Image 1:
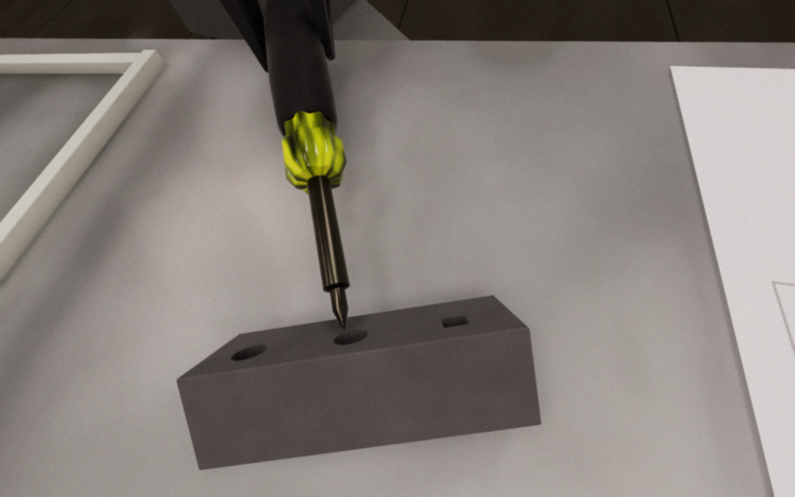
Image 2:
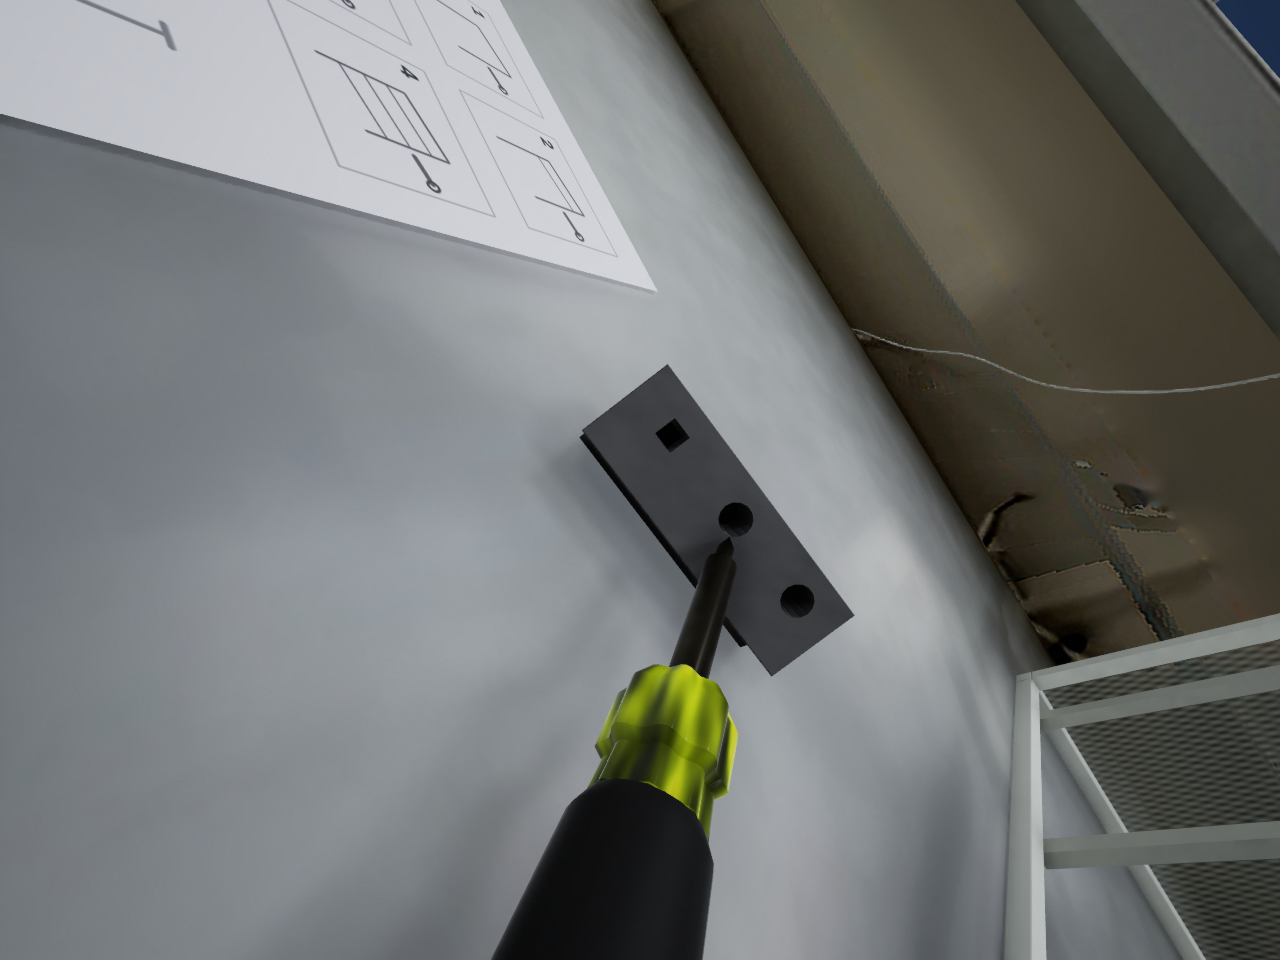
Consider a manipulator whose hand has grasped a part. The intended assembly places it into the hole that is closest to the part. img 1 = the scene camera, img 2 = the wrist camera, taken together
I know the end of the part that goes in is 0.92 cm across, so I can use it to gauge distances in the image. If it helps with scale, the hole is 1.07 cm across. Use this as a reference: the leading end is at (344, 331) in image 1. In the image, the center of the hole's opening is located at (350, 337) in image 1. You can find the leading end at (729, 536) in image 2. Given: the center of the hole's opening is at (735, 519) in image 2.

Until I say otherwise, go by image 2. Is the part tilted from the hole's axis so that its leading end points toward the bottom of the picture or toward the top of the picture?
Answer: Up
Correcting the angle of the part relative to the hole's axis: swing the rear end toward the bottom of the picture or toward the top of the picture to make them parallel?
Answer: Up
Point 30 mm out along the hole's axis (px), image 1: (332, 240)
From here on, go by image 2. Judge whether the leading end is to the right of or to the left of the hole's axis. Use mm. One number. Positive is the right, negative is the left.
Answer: -1.9
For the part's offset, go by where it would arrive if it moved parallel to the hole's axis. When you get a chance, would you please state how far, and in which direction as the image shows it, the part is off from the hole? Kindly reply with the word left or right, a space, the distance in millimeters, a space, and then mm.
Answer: left 1.9 mm
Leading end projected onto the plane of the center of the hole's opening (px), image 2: (729, 536)
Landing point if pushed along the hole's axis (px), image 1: (344, 332)
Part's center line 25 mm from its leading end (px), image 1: (332, 261)
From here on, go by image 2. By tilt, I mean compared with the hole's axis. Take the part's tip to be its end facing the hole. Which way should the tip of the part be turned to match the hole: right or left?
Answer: Left
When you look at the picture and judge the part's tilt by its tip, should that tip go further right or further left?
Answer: The tip should go further left.
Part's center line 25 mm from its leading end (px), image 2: (713, 588)
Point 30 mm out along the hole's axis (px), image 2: (759, 539)
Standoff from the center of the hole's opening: 0.5 mm
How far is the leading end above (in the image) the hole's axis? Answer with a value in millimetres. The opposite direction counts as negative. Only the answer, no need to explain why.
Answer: -5.1
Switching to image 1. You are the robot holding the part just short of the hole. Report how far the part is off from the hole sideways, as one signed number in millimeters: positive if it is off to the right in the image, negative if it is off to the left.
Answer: -1.6 mm
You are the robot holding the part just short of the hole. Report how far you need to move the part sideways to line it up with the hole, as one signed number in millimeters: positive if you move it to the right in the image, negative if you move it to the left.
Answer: +1.6 mm
